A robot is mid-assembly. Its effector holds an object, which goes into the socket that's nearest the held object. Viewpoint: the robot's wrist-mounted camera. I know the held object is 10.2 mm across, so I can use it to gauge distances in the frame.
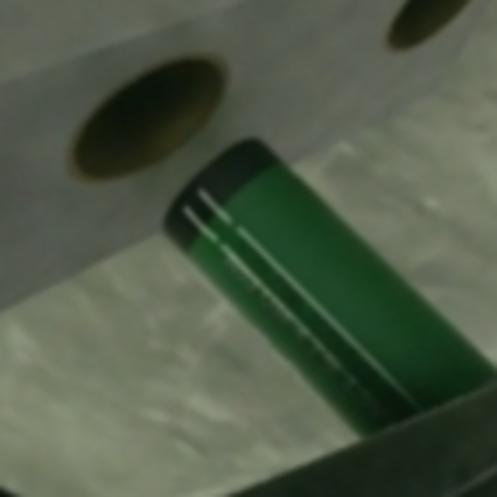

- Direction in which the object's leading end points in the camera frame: [-0.72, -0.66, 0.22]

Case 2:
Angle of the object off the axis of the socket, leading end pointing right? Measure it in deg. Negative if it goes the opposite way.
-8

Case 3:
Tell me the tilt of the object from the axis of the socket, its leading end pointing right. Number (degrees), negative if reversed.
-8
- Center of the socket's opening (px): [151, 120]
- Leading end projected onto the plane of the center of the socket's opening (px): [183, 150]
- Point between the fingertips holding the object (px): [407, 419]

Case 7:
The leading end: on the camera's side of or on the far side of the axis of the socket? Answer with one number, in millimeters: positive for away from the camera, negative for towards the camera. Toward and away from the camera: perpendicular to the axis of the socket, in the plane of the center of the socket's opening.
+7.2

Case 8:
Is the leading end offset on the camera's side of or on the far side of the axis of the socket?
Far side
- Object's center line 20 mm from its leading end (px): [402, 377]

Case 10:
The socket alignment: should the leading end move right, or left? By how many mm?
Left, 0.5 mm

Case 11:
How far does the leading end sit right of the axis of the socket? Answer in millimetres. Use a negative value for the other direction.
+0.5
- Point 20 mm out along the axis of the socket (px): [330, 358]
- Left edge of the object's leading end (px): [156, 230]
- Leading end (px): [206, 181]
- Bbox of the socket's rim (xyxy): [73, 59, 222, 177]

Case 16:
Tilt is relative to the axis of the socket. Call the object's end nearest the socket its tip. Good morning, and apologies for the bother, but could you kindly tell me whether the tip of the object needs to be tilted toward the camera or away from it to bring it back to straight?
Away
